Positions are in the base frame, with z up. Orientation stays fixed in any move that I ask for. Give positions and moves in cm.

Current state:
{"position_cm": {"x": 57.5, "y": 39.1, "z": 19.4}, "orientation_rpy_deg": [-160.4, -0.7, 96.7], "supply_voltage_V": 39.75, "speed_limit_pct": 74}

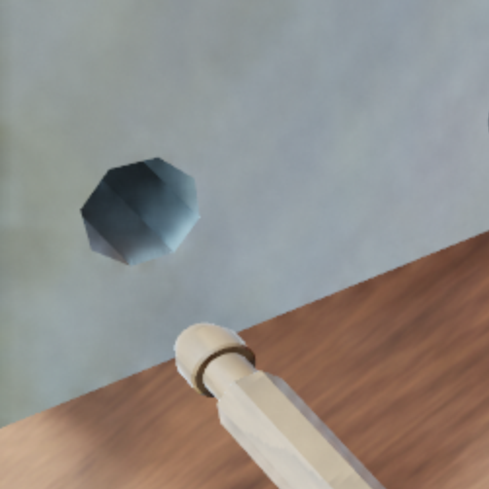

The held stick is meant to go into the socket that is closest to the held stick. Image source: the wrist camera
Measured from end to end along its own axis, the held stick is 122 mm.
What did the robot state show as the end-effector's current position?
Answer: {"x": 57.5, "y": 39.1, "z": 19.4}
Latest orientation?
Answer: [-160.4, -0.7, 96.7]
